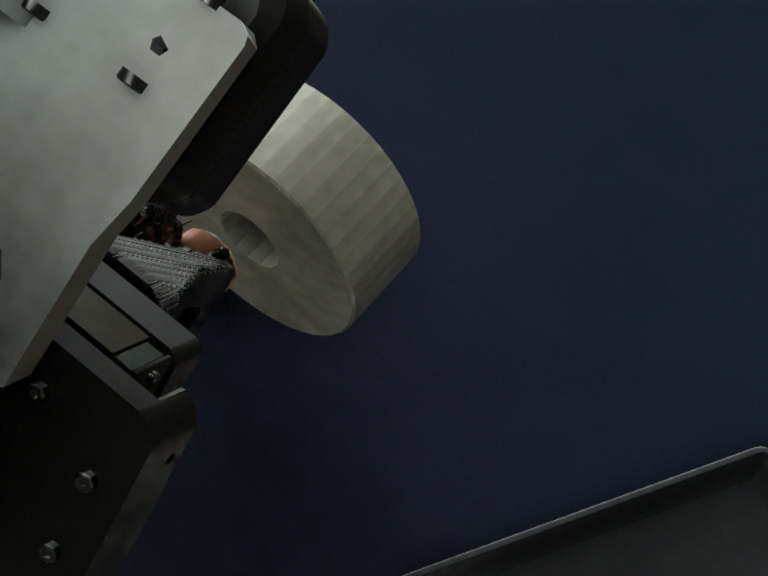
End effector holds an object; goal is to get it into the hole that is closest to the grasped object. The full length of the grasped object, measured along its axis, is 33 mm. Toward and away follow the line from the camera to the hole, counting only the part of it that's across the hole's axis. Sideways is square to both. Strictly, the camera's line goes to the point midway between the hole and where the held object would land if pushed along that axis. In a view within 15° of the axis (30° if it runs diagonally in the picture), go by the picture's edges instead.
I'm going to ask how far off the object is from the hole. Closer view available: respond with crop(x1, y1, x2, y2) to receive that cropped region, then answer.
crop(140, 140, 330, 330)
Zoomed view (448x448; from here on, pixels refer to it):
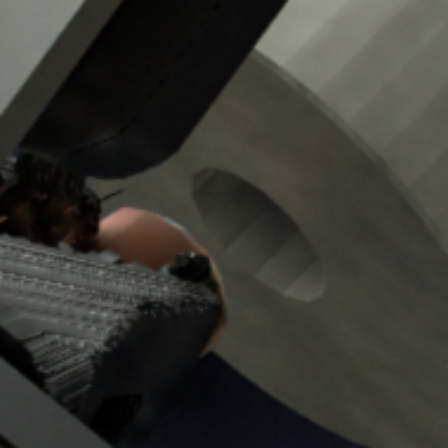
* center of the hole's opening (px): [258, 234]
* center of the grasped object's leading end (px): [180, 265]
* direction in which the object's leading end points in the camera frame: [0.61, -0.54, 0.58]
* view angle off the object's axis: 58°
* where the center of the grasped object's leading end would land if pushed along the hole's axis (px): [248, 198]
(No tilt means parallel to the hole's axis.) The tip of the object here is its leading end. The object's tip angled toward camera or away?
away
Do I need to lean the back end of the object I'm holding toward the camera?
No.
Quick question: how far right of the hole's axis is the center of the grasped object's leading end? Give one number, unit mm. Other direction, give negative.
-3.2
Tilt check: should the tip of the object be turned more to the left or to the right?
left
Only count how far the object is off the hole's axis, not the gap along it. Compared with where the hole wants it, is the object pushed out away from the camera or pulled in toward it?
Pulled in
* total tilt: 11°
